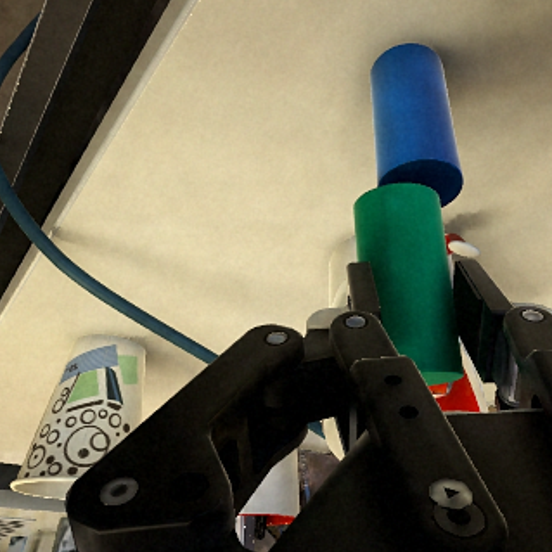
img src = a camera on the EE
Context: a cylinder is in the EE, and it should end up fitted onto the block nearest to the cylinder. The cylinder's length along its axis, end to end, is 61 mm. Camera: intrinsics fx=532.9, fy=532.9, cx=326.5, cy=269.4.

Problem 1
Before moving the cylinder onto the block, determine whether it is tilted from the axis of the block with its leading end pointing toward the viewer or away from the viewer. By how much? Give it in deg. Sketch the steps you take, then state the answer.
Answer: If it were straight, the cylinder would be seen about 52° from end-on
It's seen about 63° from end-on
Its rear end leans 63 - 52 = 11° away from the viewer, so its leading end points toward the viewer
Answer: 11° toward

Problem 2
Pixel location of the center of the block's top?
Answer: [420, 188]

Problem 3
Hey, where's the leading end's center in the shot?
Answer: [395, 203]

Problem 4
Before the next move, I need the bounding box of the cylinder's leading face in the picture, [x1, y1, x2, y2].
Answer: [353, 181, 439, 222]

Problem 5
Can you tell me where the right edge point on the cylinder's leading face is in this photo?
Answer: [439, 197]

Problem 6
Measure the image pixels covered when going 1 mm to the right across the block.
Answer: 2.9

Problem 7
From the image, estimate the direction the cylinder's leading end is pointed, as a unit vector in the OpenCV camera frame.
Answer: [-0.05, -0.93, 0.35]

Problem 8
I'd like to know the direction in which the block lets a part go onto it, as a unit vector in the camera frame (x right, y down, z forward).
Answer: [0.00, -0.85, 0.53]

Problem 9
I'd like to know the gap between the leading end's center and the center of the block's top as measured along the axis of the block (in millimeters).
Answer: 5.5

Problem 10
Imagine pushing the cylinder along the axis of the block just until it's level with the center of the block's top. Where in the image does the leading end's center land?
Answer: [394, 191]
